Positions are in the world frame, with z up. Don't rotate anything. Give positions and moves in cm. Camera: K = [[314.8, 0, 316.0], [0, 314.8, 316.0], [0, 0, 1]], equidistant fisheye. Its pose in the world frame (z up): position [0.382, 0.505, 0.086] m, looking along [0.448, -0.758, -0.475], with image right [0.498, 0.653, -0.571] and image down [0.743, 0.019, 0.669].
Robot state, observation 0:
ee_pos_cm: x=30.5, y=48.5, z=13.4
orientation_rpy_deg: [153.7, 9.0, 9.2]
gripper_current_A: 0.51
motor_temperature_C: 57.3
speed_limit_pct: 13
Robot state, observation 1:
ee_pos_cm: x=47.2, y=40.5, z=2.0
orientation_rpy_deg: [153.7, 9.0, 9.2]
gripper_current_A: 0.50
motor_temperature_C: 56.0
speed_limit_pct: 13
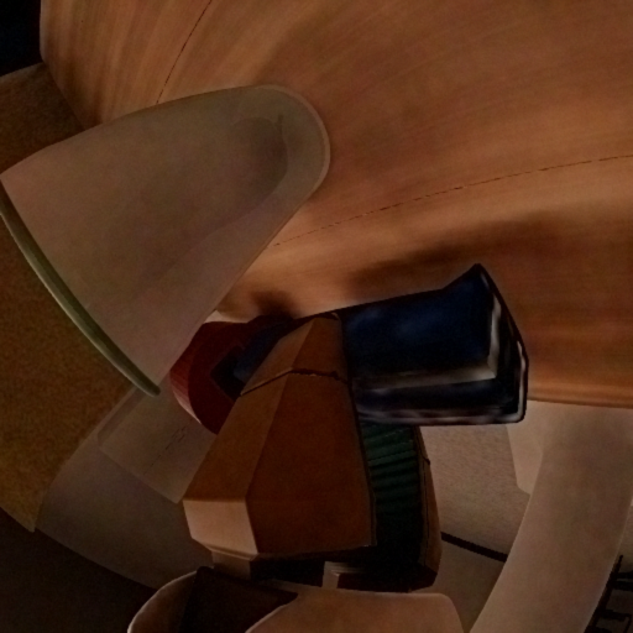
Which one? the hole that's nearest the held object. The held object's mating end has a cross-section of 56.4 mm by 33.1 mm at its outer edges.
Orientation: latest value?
[153.7, 9.0, 9.2]
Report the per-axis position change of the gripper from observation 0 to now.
x=16.7, y=-8.0, z=-11.4
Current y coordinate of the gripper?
40.5
